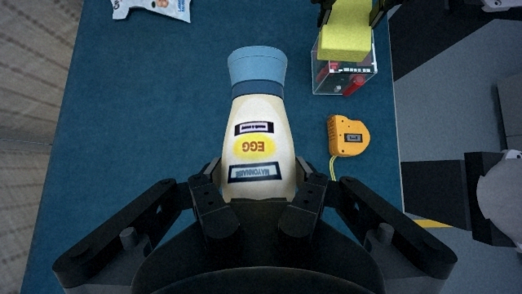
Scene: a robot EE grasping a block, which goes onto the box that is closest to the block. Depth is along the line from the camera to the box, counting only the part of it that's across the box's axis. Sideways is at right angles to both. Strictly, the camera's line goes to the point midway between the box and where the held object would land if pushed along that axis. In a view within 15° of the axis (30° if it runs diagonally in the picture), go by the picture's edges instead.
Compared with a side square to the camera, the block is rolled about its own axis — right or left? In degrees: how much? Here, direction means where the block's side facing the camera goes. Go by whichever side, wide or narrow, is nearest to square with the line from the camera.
right, 19°
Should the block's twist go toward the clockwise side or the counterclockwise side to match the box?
counterclockwise
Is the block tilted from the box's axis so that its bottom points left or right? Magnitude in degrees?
right, 6°
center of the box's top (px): (351, 44)
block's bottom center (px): (340, 35)
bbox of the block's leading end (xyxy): [316, 10, 362, 63]
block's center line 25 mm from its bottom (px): (347, 21)
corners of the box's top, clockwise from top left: (326, 17), (372, 18), (377, 74), (329, 73)
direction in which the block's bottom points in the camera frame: [0.08, 0.16, 0.98]
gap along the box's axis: 4.4 mm
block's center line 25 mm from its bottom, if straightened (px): (348, 21)
